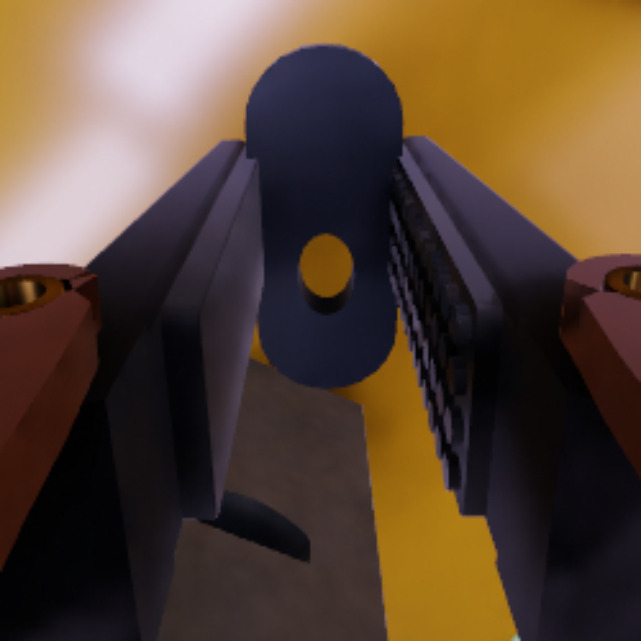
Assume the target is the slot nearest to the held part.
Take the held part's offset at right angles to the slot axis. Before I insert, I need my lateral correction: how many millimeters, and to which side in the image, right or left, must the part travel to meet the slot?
0.8 mm, left

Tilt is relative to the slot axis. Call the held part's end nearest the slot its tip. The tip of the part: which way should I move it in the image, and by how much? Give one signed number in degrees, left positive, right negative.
25°

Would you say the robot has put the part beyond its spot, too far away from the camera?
No

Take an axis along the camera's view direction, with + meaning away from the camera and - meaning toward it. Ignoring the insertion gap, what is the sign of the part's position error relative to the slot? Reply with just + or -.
-

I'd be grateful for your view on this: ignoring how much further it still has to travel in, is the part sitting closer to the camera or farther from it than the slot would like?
closer

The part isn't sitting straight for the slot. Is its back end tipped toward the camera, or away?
Toward

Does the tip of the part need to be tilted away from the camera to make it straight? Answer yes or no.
no
